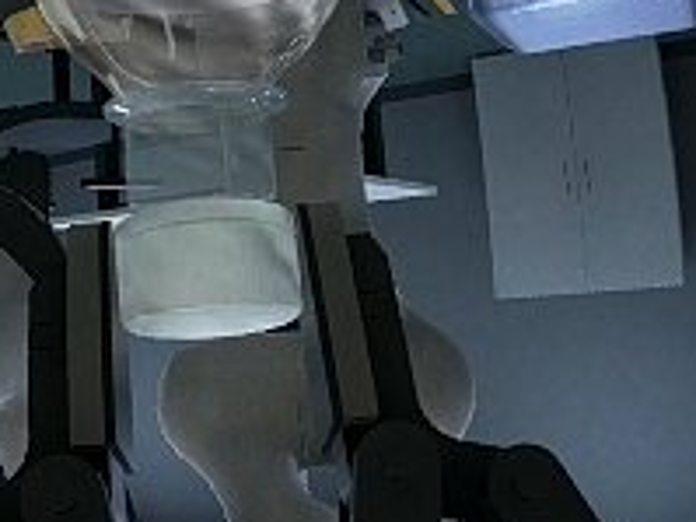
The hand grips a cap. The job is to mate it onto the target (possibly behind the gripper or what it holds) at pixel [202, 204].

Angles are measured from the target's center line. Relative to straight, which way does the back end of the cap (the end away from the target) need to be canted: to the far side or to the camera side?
Far side
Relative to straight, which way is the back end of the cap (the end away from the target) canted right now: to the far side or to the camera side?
Camera side
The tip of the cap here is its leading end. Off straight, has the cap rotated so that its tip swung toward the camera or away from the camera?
Away from the camera
